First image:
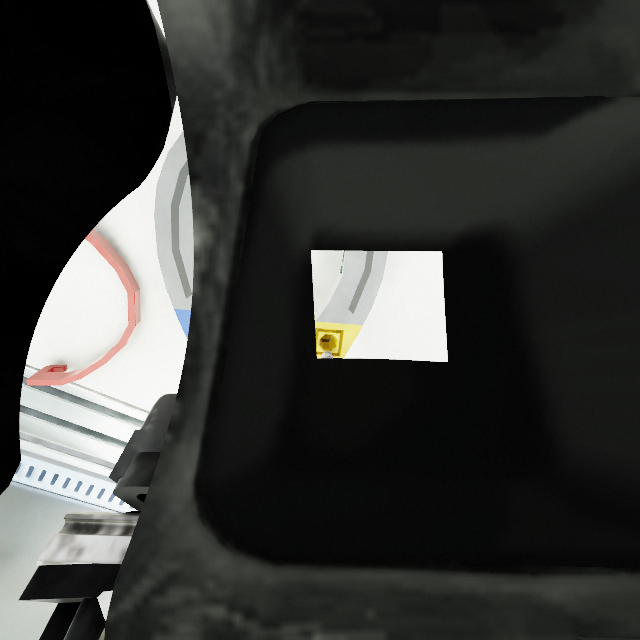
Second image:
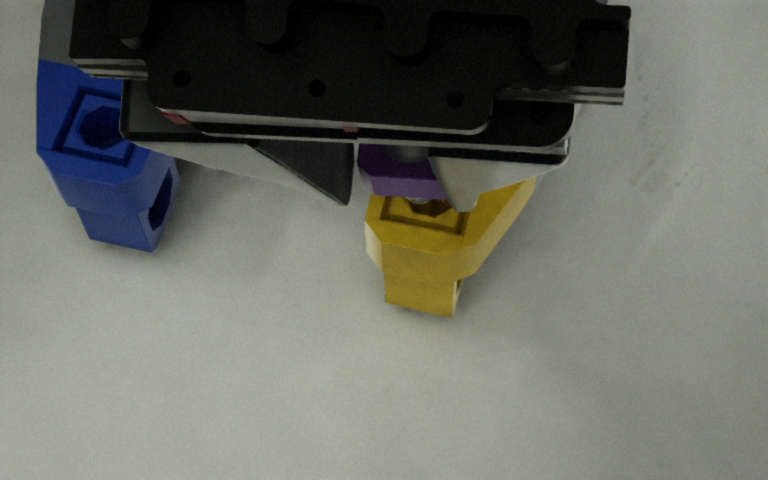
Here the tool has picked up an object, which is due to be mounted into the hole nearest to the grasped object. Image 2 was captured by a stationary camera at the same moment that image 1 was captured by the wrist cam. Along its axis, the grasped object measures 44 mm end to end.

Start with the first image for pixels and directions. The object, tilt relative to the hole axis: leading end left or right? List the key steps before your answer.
Leading end at (326, 353)
10 mm back along its center line: (327, 361)
If it were straight, that would be at (327, 359)
The difference has a component of 1.1 px left
At about 1.51 px/mm, that's 1.1 / 1.51 = 0.7 mm
Its rear end leans asin(0.7 / 10) = 4° that way, so its leading end points right
So: Right
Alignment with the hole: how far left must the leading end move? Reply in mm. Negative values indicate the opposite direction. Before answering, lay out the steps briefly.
Leading end at (326, 353), hole at (328, 342)
Gap along the axis ≈ 7.3 mm
Pushed straight in, it lands at (325, 349)
Its miss has a component of 3.7 px left
Scale that way ≈ 1.39 px/mm
Offset = 3.7 / 1.39 = 2.7 mm
So: -2.7
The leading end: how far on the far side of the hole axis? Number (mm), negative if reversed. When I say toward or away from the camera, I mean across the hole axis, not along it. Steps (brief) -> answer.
The first image: leading end at (326, 353), hole at (328, 342)
The second image: leading end at (420, 193), hole at (430, 191)
Let g be the gap along the axis, d the offset away from the first image's camera, and s the offset to the right in the first image
s ≈ -2.7 mm
In the first image it looks 7.0 mm out along the axis: 0.41 g + 0.91 d + 0.02 s = 7.0
In the second image it looks -0.4 mm out along the axis: 0.51 g - 0.86 d + 0.09 s = -0.4
Solving: g = 7.3 mm, d = 4.5 mm
So: 4.5
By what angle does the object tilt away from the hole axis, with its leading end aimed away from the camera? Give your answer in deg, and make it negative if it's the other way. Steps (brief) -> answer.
If it were straight, the object would be seen about 26° from end-on
It's seen about 34° from end-on
Its rear end leans 34 - 26 = 8° away from the camera, so its leading end points toward the camera
So: -8
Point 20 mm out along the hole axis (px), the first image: (331, 354)
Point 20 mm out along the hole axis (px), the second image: (431, 146)
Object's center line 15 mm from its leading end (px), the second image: (416, 168)
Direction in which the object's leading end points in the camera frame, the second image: [0.09, 0.35, 0.93]
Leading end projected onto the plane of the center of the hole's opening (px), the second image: (420, 209)
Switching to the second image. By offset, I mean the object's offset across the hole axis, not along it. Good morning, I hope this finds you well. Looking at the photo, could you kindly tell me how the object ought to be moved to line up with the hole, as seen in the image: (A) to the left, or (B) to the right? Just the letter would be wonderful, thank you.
B
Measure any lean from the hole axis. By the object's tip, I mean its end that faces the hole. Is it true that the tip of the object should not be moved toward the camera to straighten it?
No
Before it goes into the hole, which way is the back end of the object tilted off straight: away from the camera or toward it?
The back end is tilted 8° toward the camera.
